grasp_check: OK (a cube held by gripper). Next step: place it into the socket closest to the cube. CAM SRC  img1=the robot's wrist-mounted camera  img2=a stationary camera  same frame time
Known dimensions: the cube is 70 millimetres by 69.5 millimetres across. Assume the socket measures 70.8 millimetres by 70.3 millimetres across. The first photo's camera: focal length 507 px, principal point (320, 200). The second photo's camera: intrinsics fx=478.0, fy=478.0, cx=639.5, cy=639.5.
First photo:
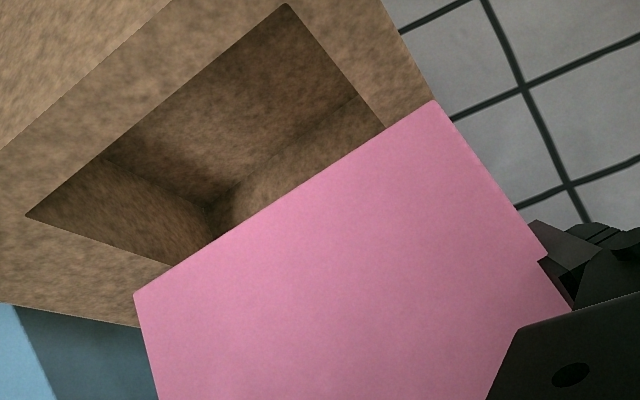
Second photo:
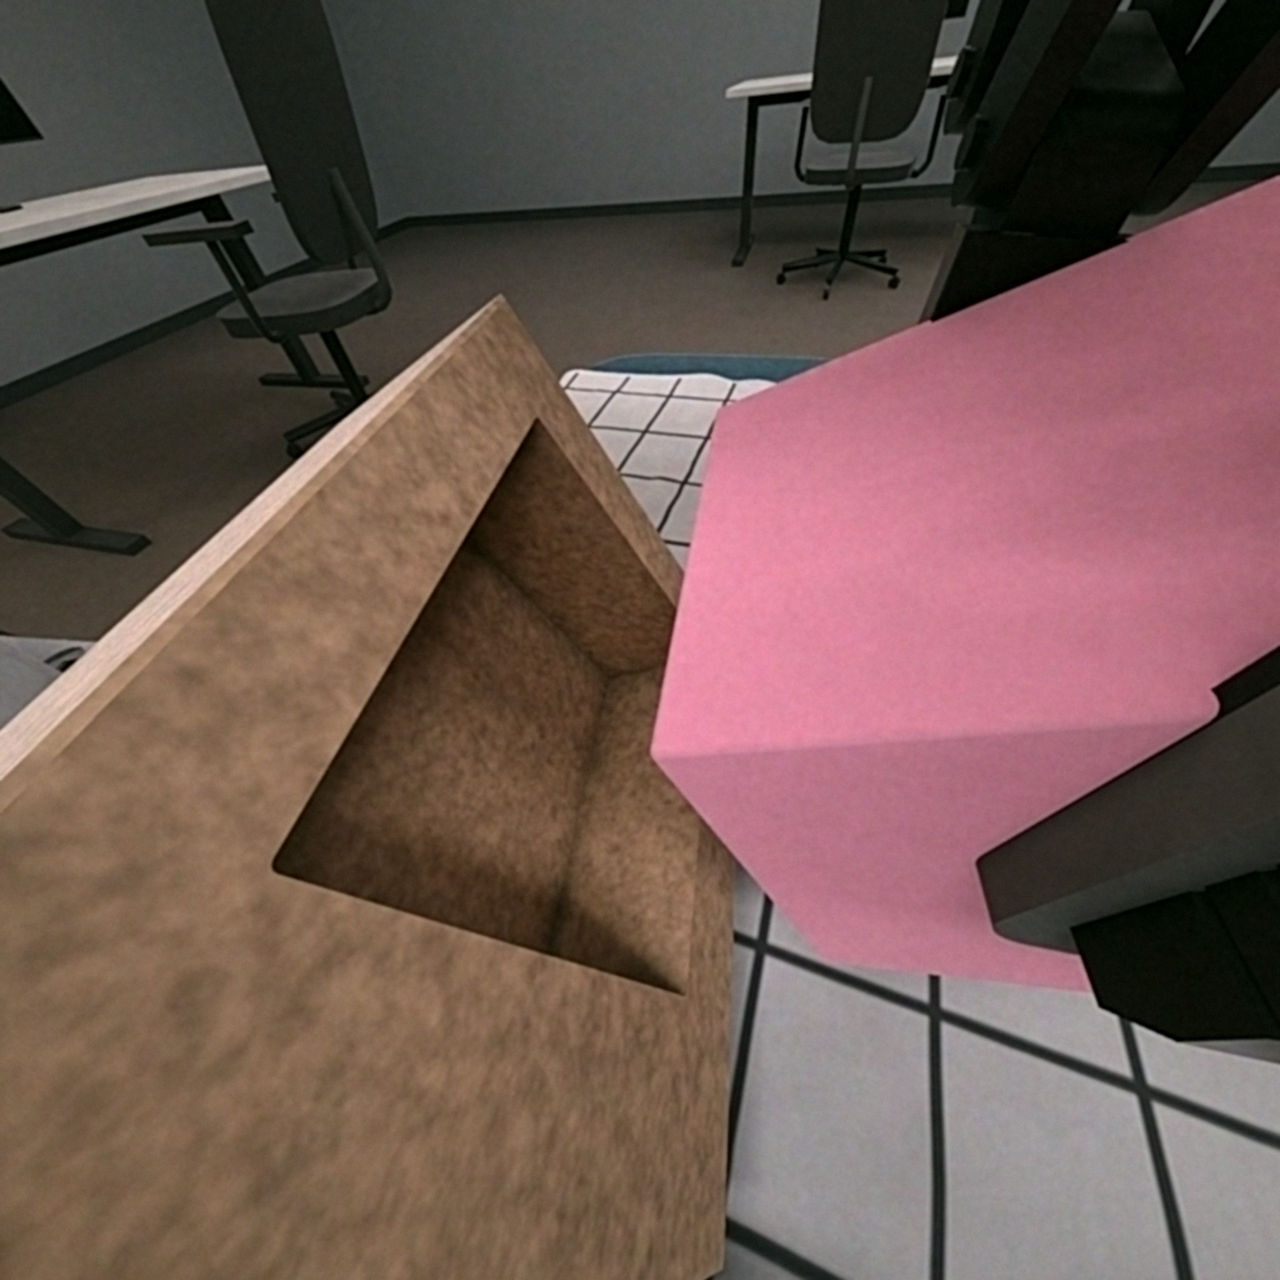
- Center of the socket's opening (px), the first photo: (248, 183)
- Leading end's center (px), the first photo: (338, 247)
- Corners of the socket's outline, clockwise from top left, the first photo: (22, 215), (286, 1), (411, 160), (227, 284)
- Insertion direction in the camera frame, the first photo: [-0.37, -0.76, 0.53]
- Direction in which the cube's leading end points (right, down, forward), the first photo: [-0.40, -0.78, 0.48]
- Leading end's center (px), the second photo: (767, 679)
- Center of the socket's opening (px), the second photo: (611, 705)
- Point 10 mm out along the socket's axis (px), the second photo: (664, 696)
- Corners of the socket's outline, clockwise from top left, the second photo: (537, 415), (712, 658), (686, 997), (265, 870)
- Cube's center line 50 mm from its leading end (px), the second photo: (1154, 624)
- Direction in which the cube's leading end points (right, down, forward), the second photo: [-0.88, 0.18, 0.45]
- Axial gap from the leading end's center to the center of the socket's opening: 21.7 mm
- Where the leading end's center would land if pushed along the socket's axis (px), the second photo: (660, 698)
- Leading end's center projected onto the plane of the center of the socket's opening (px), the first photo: (307, 182)

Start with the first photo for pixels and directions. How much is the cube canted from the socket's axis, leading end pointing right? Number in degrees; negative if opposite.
-1

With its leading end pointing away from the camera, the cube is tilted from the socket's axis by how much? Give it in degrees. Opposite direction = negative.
-3

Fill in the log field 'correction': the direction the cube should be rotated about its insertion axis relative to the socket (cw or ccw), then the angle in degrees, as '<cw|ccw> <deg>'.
ccw 4

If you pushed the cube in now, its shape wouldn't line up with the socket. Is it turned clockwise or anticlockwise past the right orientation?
It's turned clockwise past it.

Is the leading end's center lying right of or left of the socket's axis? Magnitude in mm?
Right, 14.2 mm

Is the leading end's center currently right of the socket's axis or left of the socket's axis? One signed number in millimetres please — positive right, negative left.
+14.2

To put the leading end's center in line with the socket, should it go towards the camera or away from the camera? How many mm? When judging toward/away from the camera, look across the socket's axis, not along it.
Towards, 9.8 mm

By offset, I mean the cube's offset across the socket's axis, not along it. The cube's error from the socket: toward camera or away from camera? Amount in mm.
Away from camera, 9.8 mm.

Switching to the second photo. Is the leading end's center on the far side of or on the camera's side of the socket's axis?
Far side
